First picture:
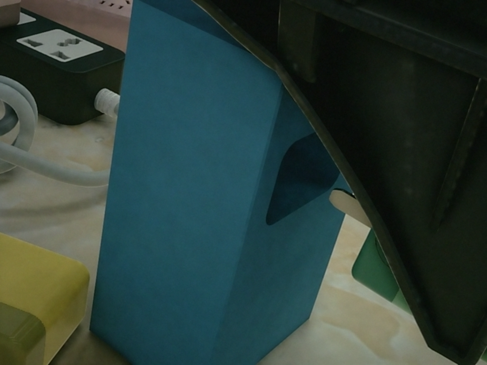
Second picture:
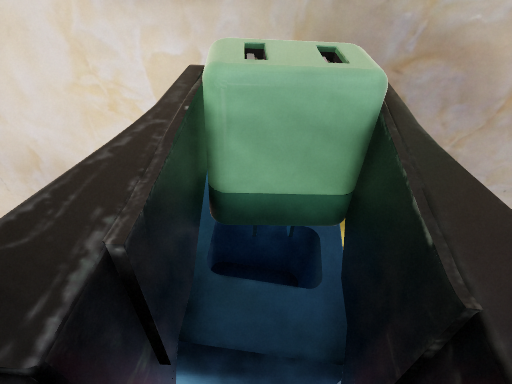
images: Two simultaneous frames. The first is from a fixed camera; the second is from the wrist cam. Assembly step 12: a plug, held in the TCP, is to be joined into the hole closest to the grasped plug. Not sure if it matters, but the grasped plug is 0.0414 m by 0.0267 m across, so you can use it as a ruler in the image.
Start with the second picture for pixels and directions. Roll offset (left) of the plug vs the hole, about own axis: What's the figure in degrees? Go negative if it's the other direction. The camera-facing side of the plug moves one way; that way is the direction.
-6
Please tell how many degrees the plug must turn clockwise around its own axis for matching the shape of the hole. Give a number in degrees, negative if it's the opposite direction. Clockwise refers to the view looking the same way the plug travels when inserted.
6
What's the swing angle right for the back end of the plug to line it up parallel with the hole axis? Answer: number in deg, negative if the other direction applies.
7
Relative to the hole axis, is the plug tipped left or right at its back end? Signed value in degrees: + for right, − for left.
-7
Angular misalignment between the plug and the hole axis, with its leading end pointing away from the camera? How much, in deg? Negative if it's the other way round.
-5
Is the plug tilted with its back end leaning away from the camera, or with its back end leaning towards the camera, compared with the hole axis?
Away
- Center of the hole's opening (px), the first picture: [313, 168]
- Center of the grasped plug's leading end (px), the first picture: [341, 183]
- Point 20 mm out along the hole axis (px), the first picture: [371, 199]
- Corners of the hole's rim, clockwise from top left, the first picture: [285, 146], [360, 110], [335, 185], [261, 231]
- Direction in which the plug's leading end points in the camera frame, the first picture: [-0.81, -0.50, 0.30]
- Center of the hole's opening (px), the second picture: [266, 248]
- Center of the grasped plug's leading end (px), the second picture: [271, 233]
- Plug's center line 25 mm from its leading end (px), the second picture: [278, 177]
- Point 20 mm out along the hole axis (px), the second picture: [276, 215]
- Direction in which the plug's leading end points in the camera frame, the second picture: [-0.05, 0.77, 0.64]
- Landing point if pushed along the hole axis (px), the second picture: [266, 248]
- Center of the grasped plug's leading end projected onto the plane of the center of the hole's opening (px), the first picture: [313, 168]
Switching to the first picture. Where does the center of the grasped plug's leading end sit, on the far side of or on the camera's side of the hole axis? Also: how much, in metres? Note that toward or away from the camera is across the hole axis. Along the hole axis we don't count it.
0.000 m
